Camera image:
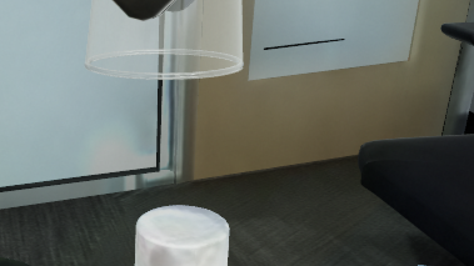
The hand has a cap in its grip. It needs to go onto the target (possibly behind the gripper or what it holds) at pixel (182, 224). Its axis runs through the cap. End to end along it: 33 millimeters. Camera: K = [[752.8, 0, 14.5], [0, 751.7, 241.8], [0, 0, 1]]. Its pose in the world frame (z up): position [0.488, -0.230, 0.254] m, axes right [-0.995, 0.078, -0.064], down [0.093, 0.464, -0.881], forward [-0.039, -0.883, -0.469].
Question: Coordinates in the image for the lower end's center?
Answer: (162, 65)
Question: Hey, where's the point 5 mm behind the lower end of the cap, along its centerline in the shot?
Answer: (163, 36)
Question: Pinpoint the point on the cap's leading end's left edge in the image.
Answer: (84, 65)
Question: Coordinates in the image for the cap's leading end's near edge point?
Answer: (160, 79)
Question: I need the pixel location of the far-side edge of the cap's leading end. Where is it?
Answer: (163, 53)
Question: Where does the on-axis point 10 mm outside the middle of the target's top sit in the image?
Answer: (184, 175)
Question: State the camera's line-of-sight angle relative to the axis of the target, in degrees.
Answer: 63°
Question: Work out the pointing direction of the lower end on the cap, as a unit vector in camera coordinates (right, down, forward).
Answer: [0.03, 0.92, 0.38]
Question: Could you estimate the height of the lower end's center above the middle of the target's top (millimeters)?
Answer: 30 mm
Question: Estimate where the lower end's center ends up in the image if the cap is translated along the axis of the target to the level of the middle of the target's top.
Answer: (158, 216)
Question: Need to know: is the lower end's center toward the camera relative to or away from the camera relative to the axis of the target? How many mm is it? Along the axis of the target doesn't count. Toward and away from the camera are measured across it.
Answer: away, 3 mm
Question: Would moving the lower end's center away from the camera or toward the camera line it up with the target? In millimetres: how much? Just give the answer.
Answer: toward, 3 mm
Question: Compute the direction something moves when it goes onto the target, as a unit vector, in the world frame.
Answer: [0.00, 0.00, -1.00]
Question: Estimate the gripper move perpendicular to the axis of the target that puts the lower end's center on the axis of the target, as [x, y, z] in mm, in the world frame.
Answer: [-3.7, 4.1, 0.0]
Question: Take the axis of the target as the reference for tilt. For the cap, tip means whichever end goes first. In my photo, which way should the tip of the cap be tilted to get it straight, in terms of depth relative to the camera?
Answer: Away from the camera
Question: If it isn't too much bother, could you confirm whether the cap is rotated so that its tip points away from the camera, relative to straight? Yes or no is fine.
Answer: No
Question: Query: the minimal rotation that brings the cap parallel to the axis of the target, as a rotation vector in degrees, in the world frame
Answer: [-5, 3, 0]
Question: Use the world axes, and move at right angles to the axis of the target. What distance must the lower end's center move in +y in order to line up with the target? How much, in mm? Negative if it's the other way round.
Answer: 4
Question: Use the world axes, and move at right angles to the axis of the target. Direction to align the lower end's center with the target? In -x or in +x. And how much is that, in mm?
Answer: -x, 4 mm
